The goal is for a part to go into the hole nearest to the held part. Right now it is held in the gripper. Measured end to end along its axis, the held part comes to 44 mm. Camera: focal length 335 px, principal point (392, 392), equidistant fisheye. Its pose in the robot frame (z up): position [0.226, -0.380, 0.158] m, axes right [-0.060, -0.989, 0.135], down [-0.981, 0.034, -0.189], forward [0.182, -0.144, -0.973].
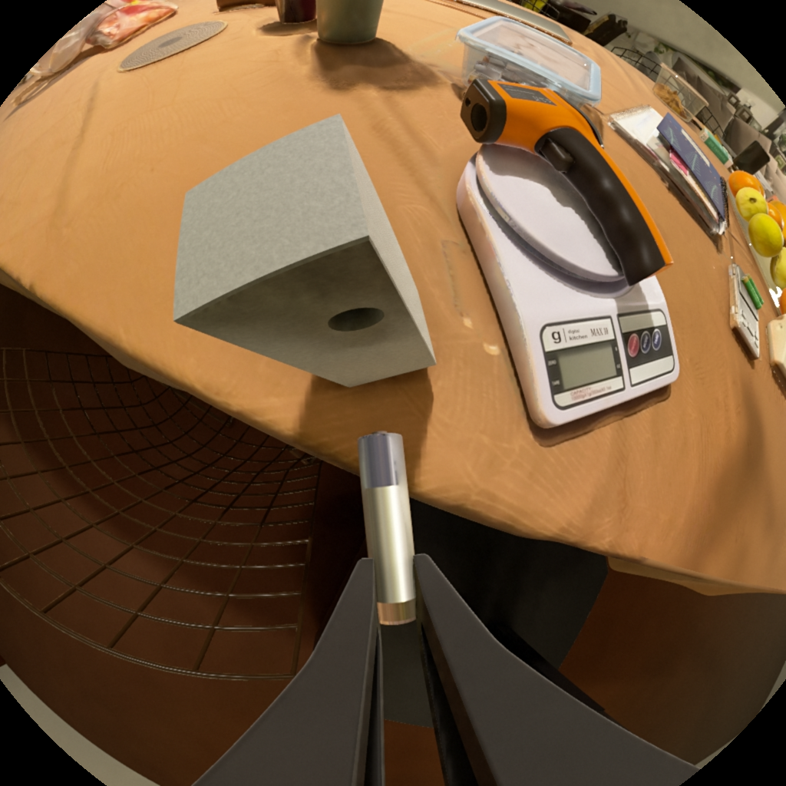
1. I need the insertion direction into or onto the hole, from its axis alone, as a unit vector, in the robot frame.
[0.99, 0.15, 0.00]

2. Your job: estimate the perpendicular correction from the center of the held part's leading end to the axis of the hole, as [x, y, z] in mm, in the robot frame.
[0.0, 0.0, 0.4]

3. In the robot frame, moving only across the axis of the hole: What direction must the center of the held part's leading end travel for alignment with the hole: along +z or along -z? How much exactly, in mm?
0 mm

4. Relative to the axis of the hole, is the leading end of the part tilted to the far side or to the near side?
Far side

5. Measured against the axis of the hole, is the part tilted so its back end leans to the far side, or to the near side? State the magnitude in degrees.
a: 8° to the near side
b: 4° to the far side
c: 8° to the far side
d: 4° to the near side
a
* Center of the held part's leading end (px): (379, 432)
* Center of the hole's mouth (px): (356, 319)
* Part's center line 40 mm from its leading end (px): (396, 602)
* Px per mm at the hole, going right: 4.0
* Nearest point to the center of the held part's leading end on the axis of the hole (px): (379, 432)
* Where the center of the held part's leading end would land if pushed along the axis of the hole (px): (356, 320)
